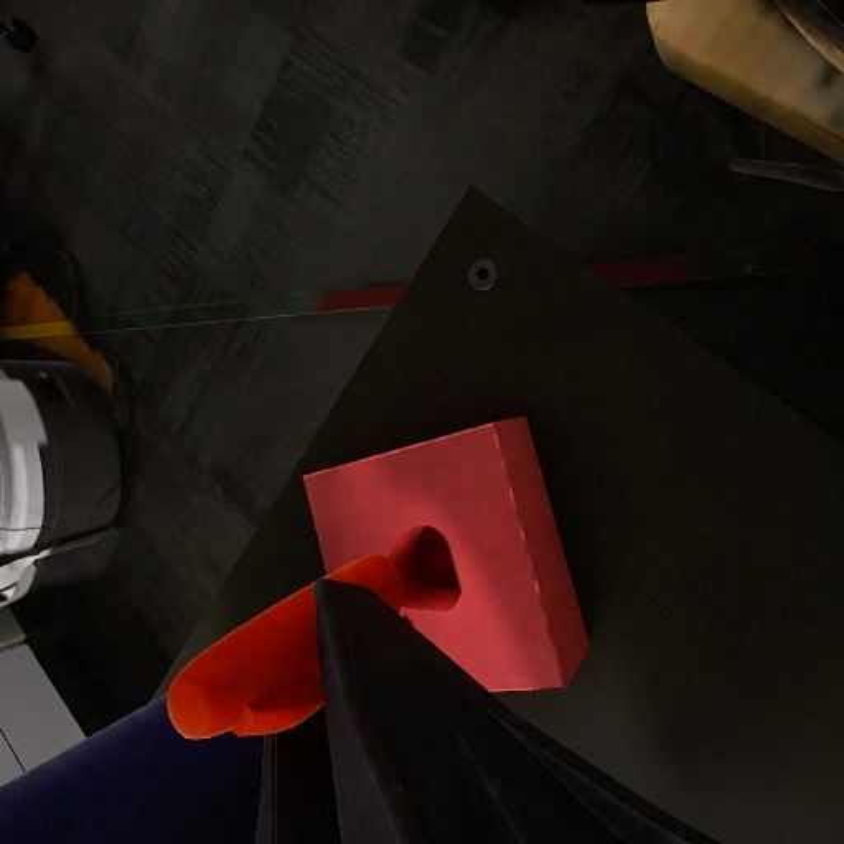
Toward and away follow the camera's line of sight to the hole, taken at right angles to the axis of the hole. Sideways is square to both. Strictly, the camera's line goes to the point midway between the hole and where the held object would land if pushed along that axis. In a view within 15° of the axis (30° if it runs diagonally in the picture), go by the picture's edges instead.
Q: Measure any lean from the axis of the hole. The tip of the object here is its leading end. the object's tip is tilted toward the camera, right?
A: yes
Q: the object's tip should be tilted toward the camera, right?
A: no
